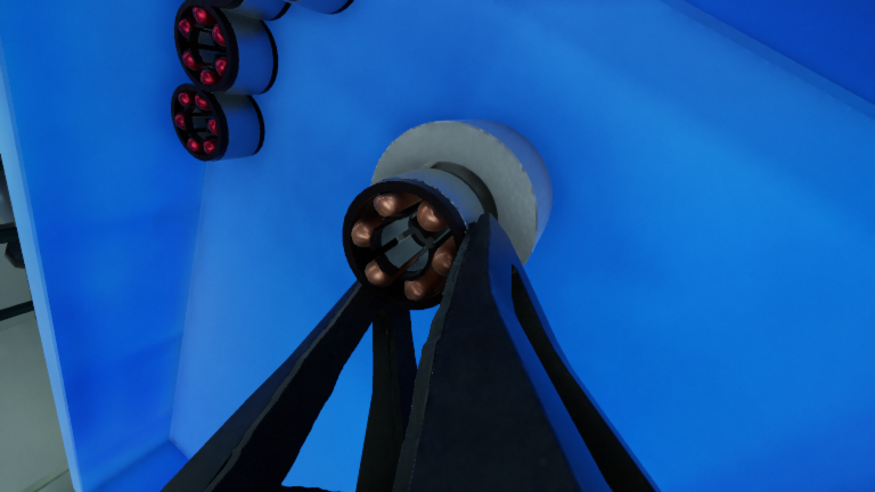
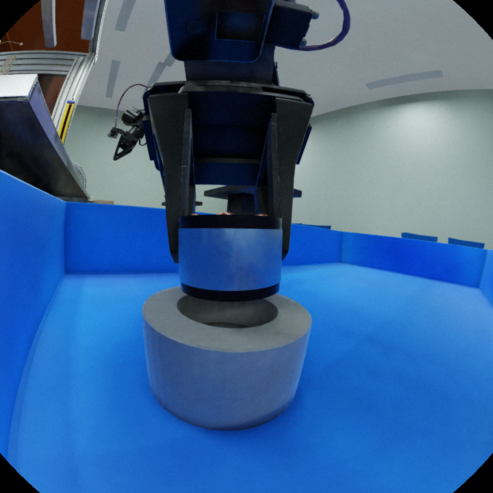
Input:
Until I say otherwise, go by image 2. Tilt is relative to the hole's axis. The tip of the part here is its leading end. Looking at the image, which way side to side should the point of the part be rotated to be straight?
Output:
Left
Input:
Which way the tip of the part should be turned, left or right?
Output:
It should be turned to the left.
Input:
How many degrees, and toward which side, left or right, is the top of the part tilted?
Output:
4.3 degrees, left
